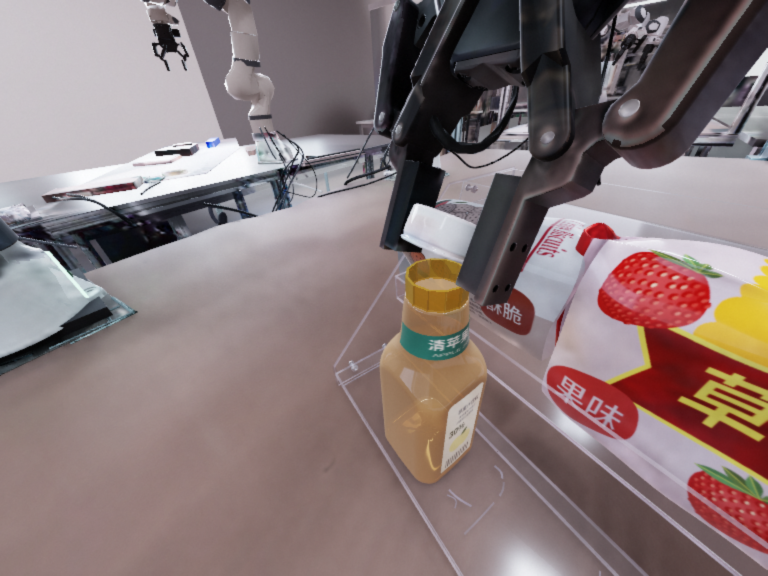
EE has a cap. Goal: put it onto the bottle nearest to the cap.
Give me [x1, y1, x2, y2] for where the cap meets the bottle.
[370, 210, 490, 330]
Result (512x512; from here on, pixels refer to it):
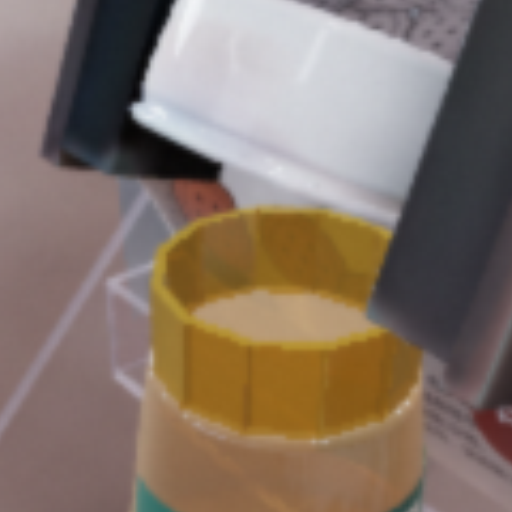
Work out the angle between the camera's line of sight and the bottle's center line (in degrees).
59°
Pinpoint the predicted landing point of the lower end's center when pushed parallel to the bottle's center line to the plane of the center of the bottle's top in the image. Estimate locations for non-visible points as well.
[282, 268]
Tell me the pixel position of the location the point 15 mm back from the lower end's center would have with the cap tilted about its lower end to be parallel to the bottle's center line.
[295, 50]
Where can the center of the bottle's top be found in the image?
[288, 270]
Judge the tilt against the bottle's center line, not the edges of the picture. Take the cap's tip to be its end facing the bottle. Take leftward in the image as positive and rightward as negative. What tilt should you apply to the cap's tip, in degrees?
-20°
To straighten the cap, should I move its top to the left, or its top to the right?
Top to the left
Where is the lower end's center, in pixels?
[287, 176]
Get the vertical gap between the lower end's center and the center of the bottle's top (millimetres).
12.3 mm
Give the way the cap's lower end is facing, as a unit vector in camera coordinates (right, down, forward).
[-0.36, 0.90, 0.26]
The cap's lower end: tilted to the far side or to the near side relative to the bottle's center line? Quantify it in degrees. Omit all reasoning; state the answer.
near side, 23°
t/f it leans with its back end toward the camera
false
